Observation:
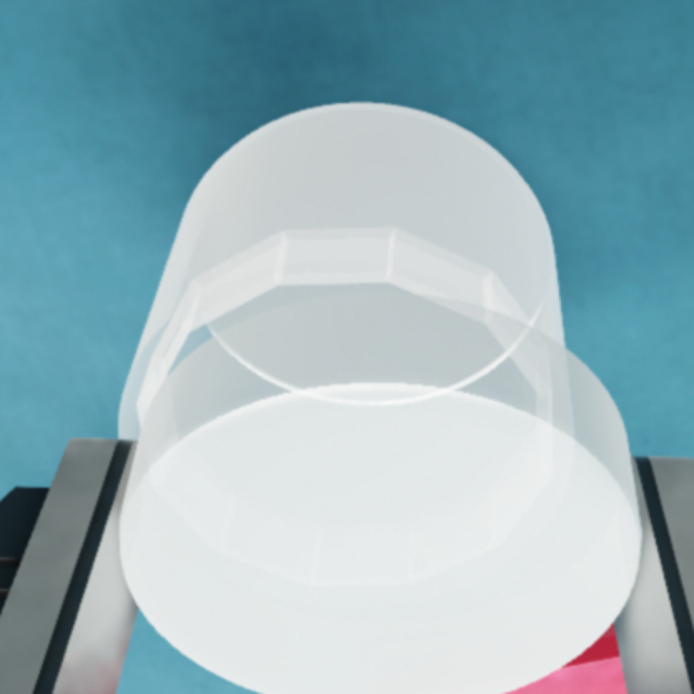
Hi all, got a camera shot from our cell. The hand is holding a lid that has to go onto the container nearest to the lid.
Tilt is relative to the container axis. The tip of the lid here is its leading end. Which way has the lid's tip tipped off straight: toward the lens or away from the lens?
Toward the lens, by 6°.
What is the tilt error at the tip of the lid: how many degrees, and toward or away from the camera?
6° toward the camera
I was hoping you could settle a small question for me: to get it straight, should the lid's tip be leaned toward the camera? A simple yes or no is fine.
No
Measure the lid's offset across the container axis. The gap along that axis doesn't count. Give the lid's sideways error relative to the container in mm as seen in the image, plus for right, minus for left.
+4 mm
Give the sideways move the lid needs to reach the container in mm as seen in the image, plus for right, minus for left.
-4 mm
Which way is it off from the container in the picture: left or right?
Right
